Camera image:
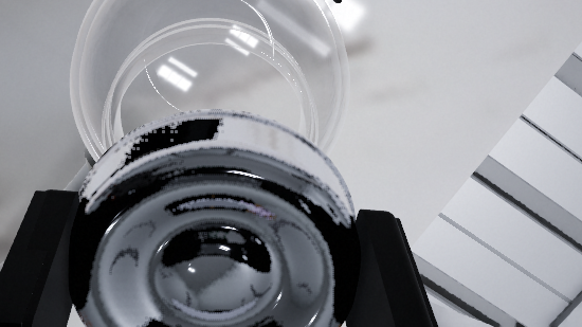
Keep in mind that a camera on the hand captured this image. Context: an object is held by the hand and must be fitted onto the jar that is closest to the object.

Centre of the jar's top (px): (210, 139)
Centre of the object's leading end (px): (215, 235)
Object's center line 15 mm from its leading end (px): (215, 284)
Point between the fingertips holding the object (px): (216, 236)
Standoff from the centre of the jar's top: 32 mm

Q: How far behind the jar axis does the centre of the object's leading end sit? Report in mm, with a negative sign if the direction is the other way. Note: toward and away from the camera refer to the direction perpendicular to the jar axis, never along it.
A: +8
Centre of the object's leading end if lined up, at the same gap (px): (210, 197)
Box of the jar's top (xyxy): [104, 35, 315, 233]

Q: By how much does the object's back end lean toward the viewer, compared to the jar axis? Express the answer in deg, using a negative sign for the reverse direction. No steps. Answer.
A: -7

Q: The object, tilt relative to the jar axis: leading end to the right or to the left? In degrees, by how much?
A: 0°

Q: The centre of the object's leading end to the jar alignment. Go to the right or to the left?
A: Left
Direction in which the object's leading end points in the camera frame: [-0.05, -0.45, 0.89]
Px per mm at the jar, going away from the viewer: 4.2
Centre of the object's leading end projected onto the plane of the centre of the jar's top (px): (215, 171)
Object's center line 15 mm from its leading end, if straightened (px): (215, 275)
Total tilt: 7°
